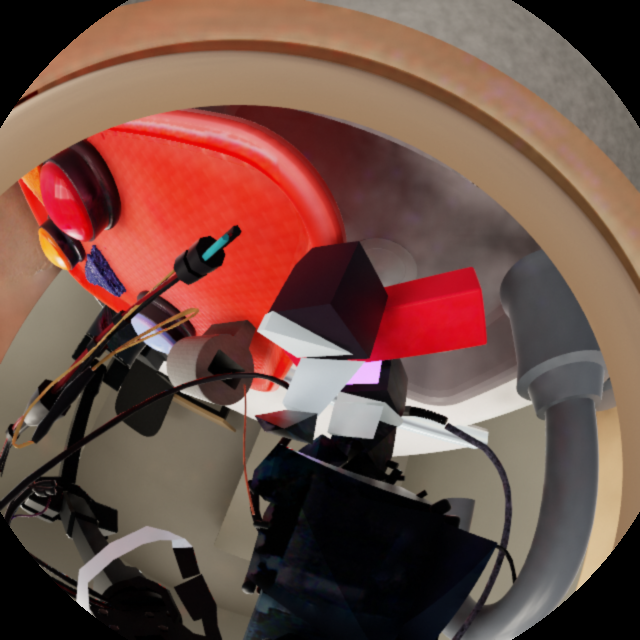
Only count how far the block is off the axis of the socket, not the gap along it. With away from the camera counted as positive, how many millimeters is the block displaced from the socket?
-11.9 mm

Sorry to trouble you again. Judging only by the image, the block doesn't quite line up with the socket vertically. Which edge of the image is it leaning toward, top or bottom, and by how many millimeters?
Top, 17.1 mm

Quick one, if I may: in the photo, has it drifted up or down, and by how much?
Up, 17.1 mm

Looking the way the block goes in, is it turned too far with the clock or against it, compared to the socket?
With it

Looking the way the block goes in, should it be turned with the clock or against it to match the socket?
Against it

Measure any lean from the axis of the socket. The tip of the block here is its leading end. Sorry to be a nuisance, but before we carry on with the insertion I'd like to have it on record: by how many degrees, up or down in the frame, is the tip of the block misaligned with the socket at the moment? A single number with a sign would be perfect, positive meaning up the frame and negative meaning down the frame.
-6°

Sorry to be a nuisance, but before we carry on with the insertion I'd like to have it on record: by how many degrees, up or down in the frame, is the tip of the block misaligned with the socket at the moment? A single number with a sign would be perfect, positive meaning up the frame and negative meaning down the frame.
-6°

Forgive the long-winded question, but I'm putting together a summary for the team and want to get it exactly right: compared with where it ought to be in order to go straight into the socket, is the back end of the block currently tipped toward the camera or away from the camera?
Away

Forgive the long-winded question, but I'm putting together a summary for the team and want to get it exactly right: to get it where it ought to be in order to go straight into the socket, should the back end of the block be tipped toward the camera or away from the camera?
Toward

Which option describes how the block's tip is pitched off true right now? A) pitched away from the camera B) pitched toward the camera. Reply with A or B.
B
